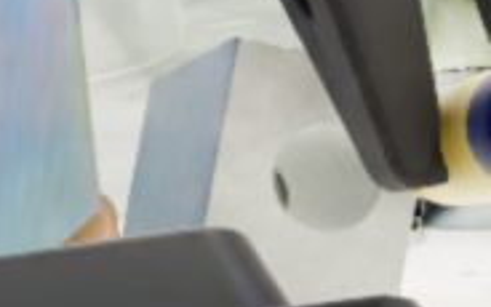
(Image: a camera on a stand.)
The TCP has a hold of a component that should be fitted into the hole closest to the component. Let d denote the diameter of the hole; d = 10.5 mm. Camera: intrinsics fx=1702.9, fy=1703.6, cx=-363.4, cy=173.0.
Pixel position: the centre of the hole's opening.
(327, 177)

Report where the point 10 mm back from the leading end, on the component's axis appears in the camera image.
(475, 142)

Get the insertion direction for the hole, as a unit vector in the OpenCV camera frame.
[0.02, 0.09, 1.00]

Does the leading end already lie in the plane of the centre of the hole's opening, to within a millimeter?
no

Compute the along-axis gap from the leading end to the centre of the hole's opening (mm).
19.9 mm

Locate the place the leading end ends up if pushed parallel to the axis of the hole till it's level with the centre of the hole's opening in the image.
(358, 170)

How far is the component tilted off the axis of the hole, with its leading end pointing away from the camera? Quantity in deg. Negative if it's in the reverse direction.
15

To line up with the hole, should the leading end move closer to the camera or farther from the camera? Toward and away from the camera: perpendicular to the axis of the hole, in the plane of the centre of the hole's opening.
closer

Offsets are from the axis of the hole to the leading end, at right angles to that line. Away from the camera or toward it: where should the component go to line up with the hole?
Toward it
